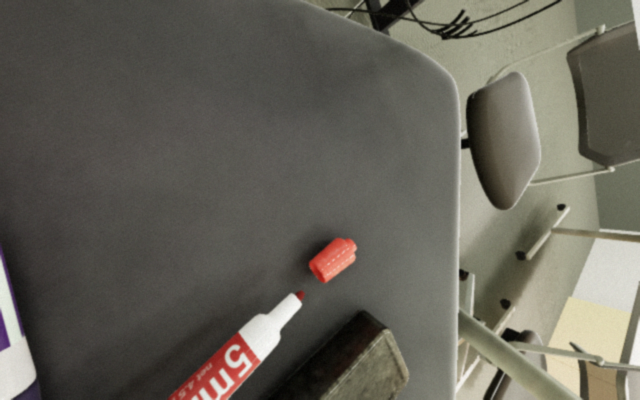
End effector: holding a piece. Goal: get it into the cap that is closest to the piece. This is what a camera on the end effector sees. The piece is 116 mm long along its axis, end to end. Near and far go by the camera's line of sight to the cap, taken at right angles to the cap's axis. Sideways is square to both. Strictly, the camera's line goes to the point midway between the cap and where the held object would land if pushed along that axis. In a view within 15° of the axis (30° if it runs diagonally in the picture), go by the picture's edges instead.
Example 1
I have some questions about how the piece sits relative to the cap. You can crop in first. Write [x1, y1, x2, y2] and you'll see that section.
[200, 210, 340, 350]
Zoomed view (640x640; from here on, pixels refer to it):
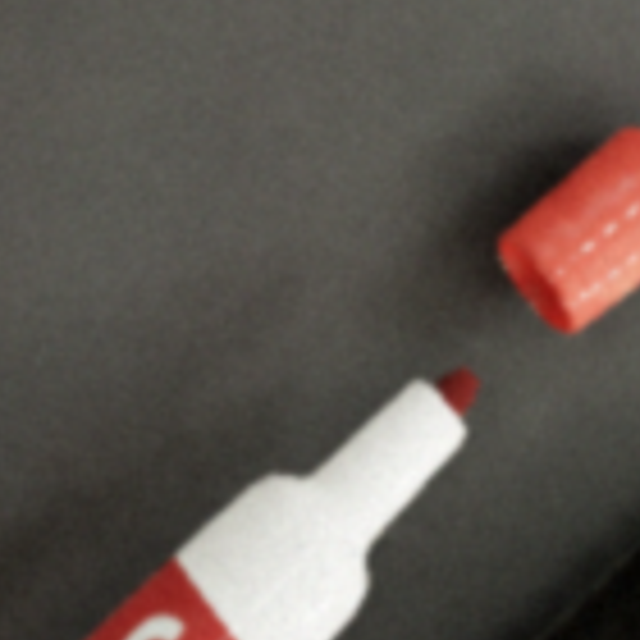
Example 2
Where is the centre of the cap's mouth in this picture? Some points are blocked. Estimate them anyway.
(534, 286)
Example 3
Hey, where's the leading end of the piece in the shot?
(472, 375)
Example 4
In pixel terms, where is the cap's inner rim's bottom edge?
(566, 329)
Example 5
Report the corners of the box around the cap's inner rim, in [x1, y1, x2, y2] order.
[501, 242, 568, 329]
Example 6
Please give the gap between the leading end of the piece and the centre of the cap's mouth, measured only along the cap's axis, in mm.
14.4
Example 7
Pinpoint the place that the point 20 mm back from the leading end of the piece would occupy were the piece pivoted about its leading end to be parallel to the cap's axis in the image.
(330, 494)
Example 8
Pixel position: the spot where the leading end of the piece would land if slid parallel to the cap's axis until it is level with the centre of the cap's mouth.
(562, 299)
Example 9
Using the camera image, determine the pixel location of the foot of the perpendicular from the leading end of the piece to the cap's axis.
(447, 357)
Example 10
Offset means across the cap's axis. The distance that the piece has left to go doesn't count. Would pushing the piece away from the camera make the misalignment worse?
No
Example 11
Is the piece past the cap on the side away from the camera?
No
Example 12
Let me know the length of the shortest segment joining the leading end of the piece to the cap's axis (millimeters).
7.6
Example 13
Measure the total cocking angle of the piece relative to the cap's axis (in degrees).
6
